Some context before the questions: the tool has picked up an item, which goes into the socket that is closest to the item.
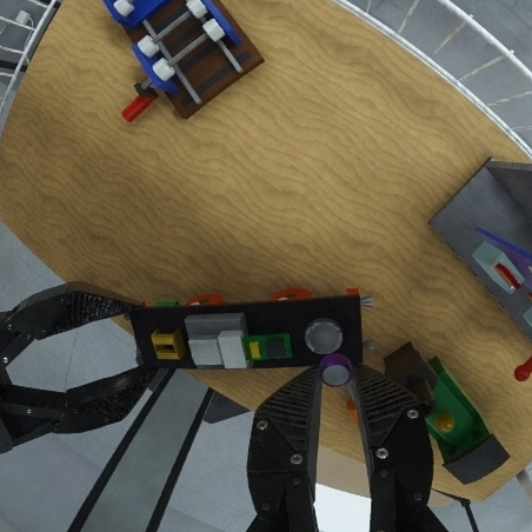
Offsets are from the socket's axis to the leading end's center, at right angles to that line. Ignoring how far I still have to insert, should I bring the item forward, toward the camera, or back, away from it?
I should bring it forward.
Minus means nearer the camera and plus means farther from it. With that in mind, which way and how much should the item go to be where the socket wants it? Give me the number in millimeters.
-9.3 mm
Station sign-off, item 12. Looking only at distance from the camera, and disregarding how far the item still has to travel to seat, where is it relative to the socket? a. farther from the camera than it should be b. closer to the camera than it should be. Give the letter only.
a
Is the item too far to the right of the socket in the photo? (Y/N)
Y
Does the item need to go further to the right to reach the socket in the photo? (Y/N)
N
